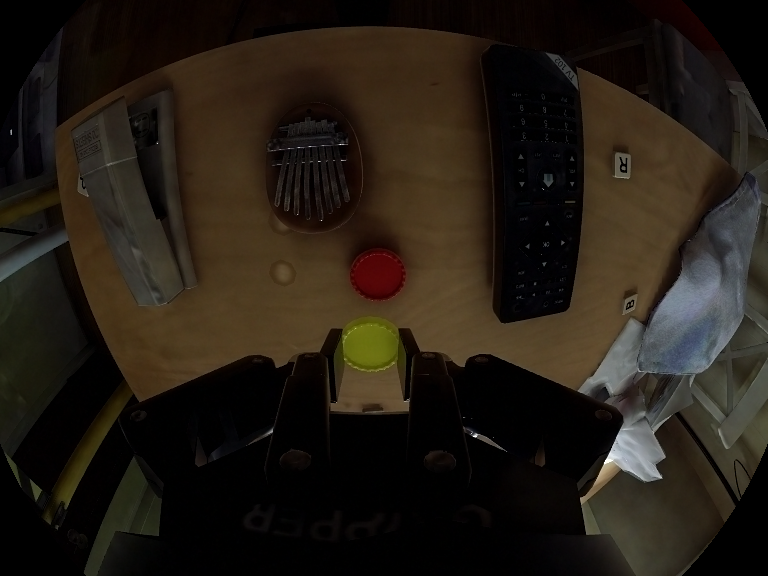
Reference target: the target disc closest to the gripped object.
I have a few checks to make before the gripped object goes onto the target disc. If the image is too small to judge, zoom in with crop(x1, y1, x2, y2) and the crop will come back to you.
crop(290, 230, 450, 390)
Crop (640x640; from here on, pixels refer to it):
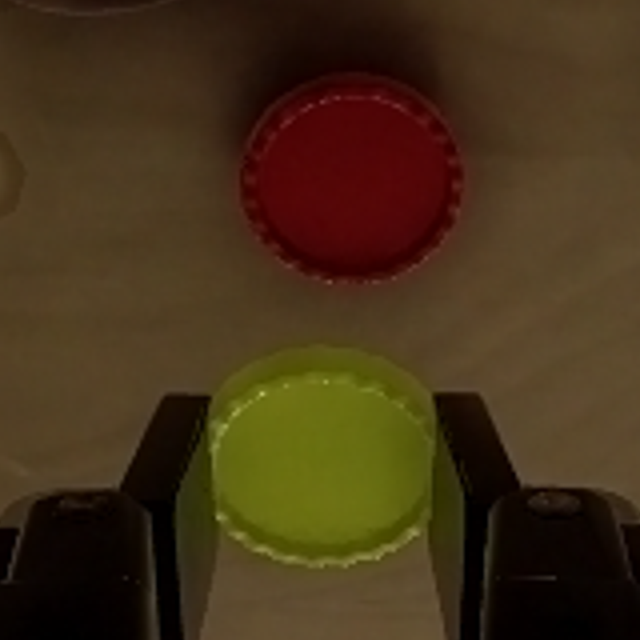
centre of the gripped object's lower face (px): [322, 446]
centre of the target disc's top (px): [353, 189]
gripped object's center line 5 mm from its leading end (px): [322, 471]
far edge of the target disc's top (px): [354, 286]
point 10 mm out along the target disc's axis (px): [354, 219]
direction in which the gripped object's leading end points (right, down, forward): [-0.03, -0.46, 0.89]
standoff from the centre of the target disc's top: 32.5 mm
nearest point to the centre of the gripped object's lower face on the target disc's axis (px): [358, 302]
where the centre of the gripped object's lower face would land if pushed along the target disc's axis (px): [323, 317]
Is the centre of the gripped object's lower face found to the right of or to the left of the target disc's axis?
left
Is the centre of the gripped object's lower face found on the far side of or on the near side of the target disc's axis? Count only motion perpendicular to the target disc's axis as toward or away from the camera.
far side
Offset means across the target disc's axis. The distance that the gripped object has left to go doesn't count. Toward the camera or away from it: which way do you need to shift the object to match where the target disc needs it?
Toward
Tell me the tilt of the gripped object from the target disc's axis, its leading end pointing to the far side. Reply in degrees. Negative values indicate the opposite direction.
-1.0
